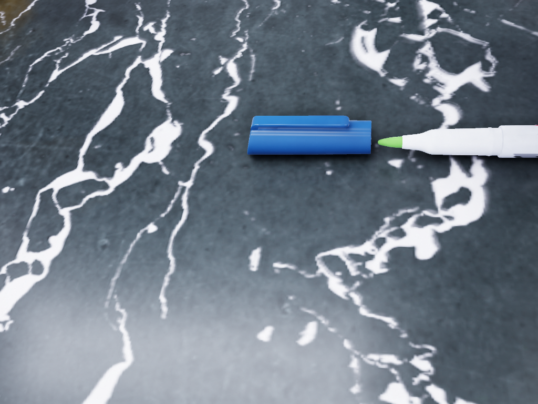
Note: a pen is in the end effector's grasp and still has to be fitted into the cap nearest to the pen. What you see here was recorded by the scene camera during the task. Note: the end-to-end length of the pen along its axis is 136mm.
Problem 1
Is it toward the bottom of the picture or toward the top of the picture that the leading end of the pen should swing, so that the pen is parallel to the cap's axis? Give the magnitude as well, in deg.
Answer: Up, 1°
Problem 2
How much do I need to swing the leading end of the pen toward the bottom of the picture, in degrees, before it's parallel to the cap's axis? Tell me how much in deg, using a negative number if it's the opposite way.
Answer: -1
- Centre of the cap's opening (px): [371, 137]
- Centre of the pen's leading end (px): [377, 142]
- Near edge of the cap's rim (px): [371, 137]
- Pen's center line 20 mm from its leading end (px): [442, 141]
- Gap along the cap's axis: 2 mm
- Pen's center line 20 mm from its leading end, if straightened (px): [442, 142]
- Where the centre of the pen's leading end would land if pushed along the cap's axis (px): [370, 142]
